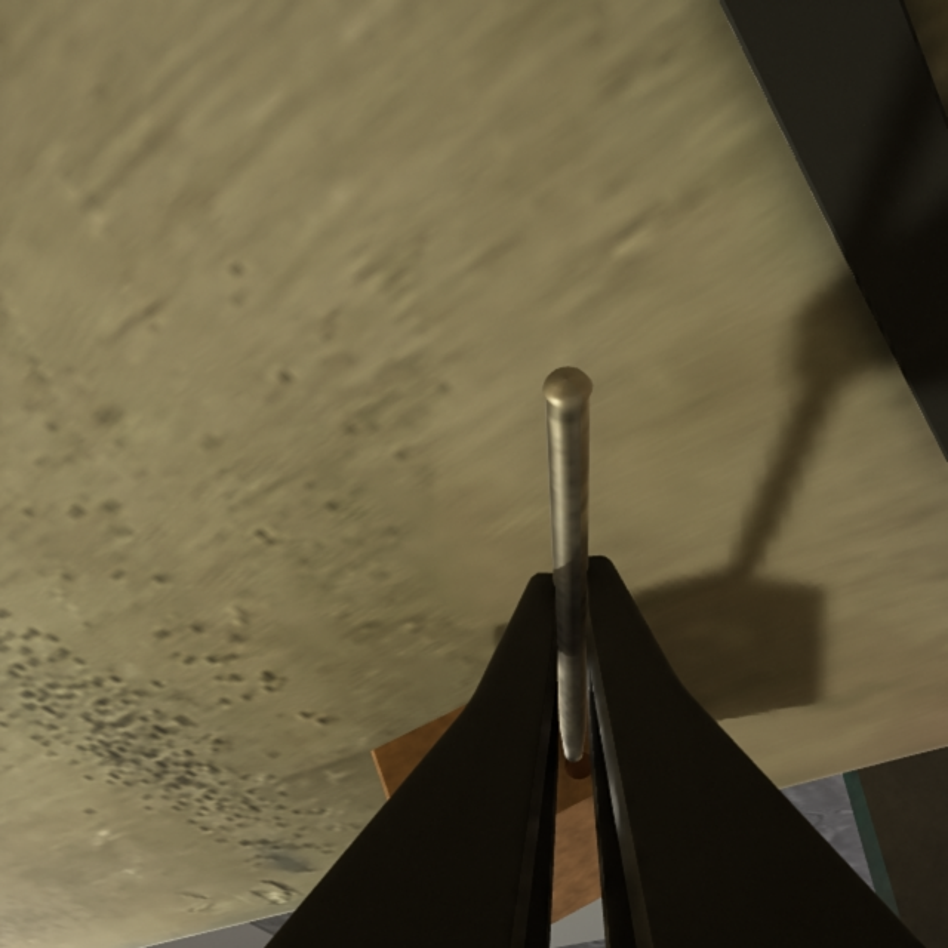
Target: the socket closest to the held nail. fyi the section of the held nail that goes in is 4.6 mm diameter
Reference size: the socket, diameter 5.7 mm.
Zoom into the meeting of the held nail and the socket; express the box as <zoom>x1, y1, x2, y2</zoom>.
<zoom>440, 600, 640, 800</zoom>
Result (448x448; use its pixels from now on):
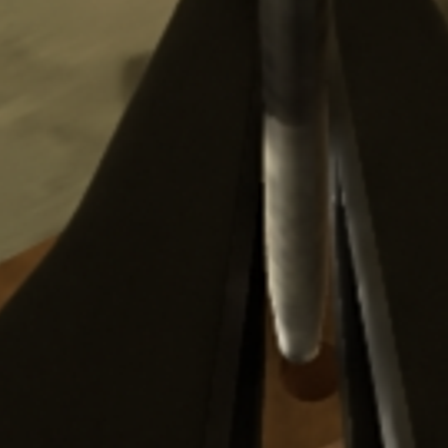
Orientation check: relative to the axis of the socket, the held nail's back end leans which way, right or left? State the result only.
Right
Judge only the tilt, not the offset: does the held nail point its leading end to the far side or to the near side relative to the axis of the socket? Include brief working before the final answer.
If it were straight, the held nail would be seen about 32° from end-on
It's seen about 22° from end-on
Its back end leans 32 - 22 = 10° to the near side, so its leading end points to the far side
Answer: Far side
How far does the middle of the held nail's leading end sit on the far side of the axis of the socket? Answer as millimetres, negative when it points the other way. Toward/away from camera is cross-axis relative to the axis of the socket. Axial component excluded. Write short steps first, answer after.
Leading end at (299, 344), socket at (312, 370)
Gap along the axis ≈ 4.0 mm
Pushed straight in, it lands at (307, 369)
Its miss has a component of 2.1 px to the far side
Scale that way ≈ 10.72 px/mm
Offset = 2.1 / 10.72 = 0.2 mm
Answer: 0.2
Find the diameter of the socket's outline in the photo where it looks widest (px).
69 px
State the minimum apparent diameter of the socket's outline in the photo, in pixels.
62 px
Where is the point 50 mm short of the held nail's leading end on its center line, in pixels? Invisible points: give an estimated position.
(293, 28)
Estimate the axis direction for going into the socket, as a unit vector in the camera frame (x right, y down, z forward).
[0.24, 0.75, 0.62]
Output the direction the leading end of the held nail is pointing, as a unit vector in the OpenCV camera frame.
[0.10, 0.65, 0.75]
